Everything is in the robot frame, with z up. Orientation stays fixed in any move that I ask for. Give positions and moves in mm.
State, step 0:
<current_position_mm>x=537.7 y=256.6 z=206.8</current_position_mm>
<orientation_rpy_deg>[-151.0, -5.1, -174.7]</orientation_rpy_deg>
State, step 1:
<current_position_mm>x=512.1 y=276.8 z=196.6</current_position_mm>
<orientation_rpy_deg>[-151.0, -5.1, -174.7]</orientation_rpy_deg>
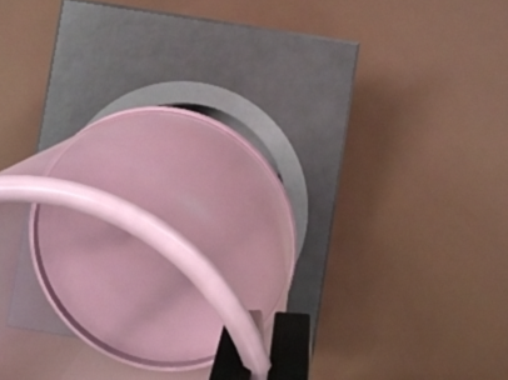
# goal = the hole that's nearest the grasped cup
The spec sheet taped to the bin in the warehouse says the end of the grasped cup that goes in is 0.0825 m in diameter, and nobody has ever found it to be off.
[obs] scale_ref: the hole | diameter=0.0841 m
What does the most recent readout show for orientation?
[-151.0, -5.1, -174.7]
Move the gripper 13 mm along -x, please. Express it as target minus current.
x=-13.0 y=0.0 z=0.0
